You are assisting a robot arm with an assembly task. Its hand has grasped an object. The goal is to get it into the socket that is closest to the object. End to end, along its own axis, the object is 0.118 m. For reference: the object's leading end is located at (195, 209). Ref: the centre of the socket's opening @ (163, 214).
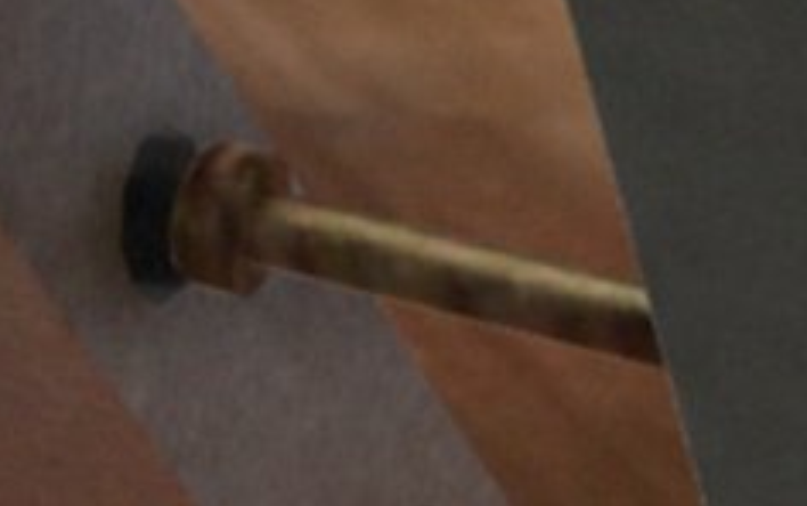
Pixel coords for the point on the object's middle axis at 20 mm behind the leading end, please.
(514, 290)

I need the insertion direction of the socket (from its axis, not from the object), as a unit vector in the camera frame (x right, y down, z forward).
[-0.90, -0.07, 0.44]

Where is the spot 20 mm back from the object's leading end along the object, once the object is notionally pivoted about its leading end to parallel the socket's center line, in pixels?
(508, 233)

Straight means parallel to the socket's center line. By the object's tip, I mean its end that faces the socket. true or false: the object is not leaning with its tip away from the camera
true

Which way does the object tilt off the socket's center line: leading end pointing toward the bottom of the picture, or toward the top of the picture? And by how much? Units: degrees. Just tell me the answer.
Up, 9 degrees

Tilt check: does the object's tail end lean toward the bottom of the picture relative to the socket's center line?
Yes

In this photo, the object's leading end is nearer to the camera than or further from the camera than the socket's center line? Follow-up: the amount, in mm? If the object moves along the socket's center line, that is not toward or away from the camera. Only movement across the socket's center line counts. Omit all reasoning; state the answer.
Further, 0.2 mm
